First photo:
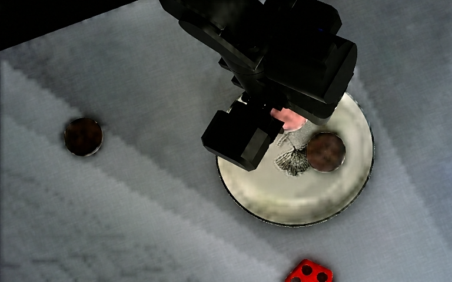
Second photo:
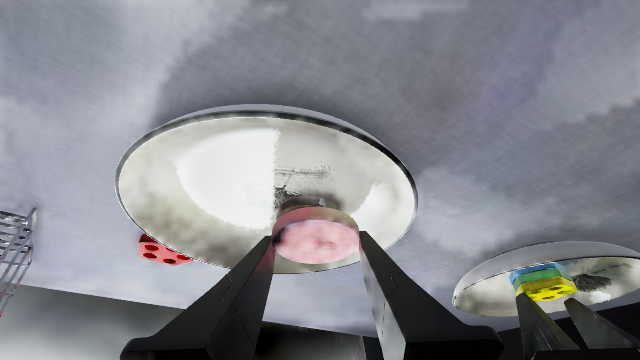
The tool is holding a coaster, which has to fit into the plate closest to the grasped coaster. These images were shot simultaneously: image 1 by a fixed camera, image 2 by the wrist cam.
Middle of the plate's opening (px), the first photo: (294, 148)
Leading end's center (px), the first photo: (288, 112)
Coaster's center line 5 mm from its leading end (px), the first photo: (288, 111)
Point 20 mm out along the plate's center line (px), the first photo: (294, 144)
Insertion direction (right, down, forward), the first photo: [0.08, 0.23, 0.97]
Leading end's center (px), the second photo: (315, 231)
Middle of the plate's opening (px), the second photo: (273, 221)
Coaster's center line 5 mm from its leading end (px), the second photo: (315, 239)
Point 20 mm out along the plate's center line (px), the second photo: (270, 251)
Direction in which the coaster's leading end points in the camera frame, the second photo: [-0.01, -0.75, 0.66]
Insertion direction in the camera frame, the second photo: [-0.01, -0.79, 0.61]
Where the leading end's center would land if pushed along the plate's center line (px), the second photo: (315, 198)
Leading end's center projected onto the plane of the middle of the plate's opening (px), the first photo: (288, 117)
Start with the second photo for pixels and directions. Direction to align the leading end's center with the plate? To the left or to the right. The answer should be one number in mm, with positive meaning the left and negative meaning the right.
24.4
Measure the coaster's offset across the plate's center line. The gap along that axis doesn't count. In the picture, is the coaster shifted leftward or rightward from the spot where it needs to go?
It's shifted rightward.
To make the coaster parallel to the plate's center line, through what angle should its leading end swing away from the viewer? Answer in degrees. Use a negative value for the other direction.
-4
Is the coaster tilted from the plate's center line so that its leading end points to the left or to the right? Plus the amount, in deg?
0 degrees
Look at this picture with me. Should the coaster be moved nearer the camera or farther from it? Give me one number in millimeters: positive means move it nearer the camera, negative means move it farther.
-27.9 mm
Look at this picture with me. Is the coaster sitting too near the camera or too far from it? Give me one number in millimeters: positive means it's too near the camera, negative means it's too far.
+27.9 mm
